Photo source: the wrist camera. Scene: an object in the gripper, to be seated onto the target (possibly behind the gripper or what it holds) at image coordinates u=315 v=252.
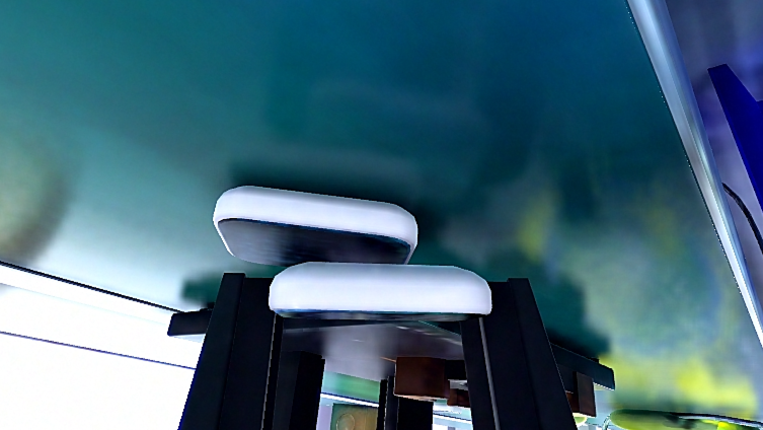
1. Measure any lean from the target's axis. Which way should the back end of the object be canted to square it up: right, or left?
It should be canted left.
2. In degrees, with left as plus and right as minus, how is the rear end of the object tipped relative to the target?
-5°
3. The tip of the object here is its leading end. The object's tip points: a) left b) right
a
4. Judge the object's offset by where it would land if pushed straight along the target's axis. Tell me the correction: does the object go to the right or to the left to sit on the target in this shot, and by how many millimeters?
To the left, 16 millimeters
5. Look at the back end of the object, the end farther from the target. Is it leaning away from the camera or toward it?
Away
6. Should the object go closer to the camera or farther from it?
Farther
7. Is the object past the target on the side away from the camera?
No
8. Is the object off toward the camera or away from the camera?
toward the camera
